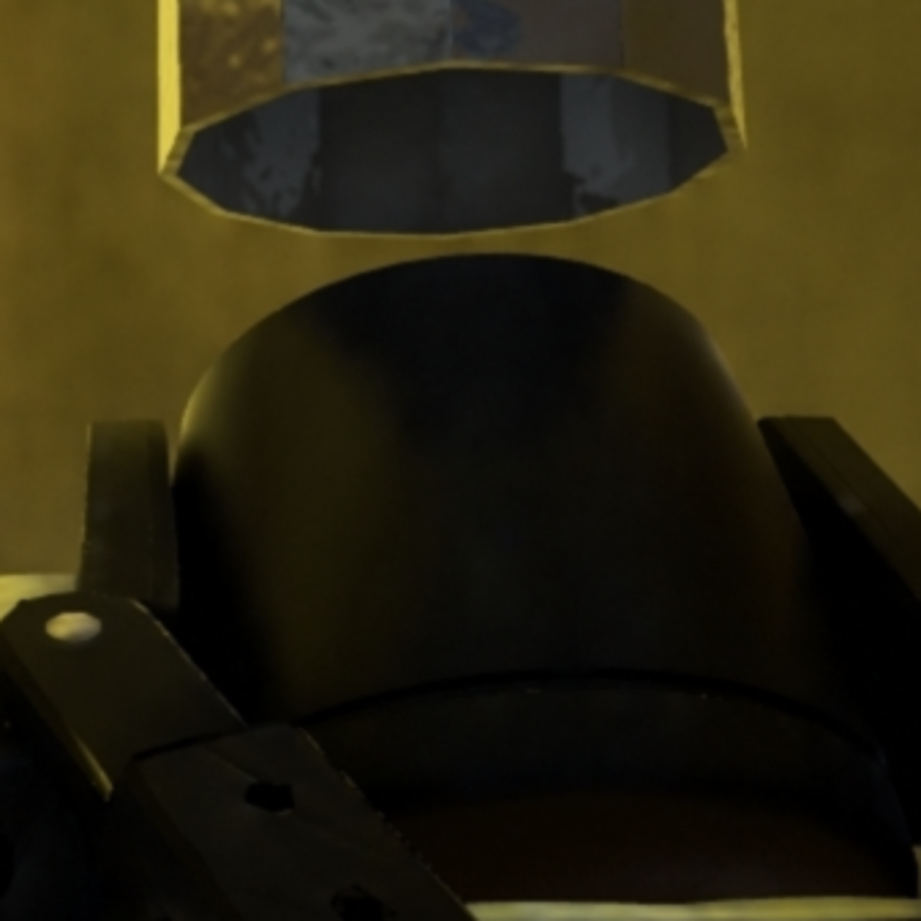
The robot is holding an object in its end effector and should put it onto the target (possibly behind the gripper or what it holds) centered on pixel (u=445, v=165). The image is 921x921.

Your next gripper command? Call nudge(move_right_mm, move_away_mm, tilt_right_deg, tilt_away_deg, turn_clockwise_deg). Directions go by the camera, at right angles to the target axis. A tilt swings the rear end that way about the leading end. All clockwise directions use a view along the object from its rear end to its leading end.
nudge(0.3, -16.1, -5, 27, 0)
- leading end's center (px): (451, 431)
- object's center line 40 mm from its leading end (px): (510, 831)
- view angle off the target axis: 72°
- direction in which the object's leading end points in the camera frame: [-0.02, -0.79, 0.62]
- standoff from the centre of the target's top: 20.9 mm
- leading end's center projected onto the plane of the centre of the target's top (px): (444, 216)
